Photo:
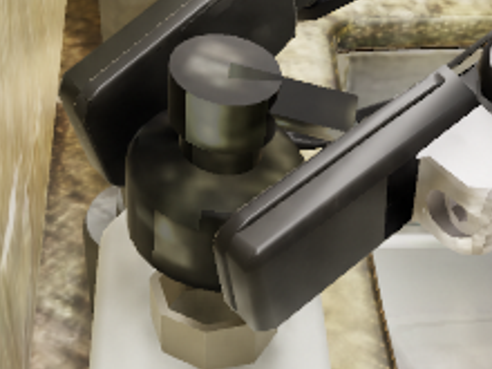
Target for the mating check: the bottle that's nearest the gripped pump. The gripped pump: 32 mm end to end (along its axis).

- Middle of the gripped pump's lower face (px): (213, 230)
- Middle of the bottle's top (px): (214, 284)
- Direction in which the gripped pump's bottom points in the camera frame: [-0.08, 0.63, 0.78]
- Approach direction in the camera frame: [-0.03, 0.72, 0.70]
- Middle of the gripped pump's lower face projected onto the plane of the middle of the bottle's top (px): (213, 282)

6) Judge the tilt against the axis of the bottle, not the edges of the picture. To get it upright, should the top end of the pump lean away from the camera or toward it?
away

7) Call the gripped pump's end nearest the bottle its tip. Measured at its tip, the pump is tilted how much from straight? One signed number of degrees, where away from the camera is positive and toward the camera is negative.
+7°

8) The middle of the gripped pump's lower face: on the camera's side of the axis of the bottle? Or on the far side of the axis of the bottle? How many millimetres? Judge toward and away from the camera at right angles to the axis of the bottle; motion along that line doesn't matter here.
0.5 mm to the far side

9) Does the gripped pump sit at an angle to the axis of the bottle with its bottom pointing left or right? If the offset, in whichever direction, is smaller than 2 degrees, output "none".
Left
